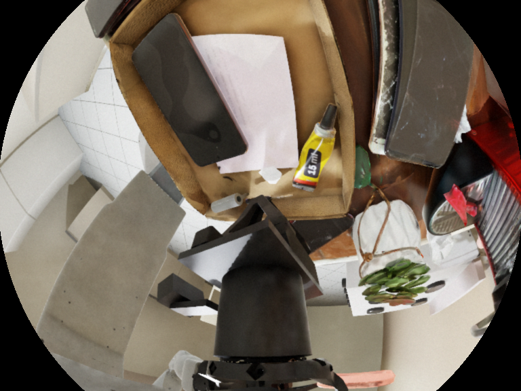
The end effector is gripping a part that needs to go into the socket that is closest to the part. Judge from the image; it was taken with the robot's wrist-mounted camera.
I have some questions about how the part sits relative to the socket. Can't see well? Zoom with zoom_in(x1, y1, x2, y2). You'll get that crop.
zoom_in(180, 150, 280, 250)
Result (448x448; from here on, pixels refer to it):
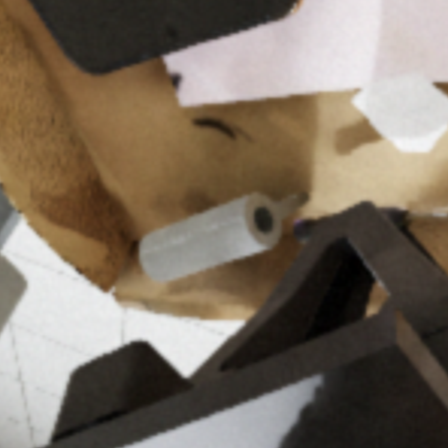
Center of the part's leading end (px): [299, 230]
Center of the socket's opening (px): [263, 219]
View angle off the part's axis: 49°
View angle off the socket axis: 52°
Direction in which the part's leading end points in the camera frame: [-0.79, 0.12, 0.60]
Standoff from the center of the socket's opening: 4.8 mm
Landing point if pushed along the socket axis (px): [286, 235]
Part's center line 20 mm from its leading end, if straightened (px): [361, 210]
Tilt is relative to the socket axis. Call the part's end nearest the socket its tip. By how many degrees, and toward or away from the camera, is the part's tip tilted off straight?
6 degrees, away from the camera.
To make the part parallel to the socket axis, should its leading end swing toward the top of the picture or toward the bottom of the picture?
Down
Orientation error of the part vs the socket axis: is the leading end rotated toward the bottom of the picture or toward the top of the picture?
Up
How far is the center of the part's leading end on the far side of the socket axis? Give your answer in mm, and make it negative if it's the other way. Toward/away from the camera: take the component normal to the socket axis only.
6.9
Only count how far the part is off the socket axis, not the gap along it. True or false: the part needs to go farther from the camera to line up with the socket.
False
